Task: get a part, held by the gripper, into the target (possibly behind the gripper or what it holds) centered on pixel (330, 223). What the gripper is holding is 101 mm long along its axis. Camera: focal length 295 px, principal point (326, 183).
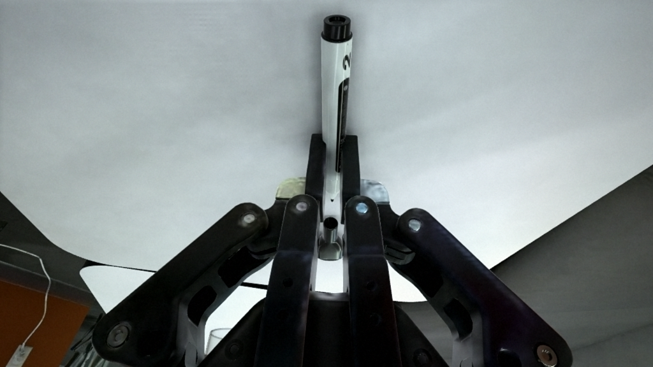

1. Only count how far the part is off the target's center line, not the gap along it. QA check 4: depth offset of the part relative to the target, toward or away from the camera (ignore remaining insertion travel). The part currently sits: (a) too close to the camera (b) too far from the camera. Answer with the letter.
a
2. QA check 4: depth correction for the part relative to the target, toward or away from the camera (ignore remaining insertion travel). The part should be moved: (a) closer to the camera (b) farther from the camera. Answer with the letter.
b
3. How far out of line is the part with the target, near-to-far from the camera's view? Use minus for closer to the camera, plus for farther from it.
-1.9 mm
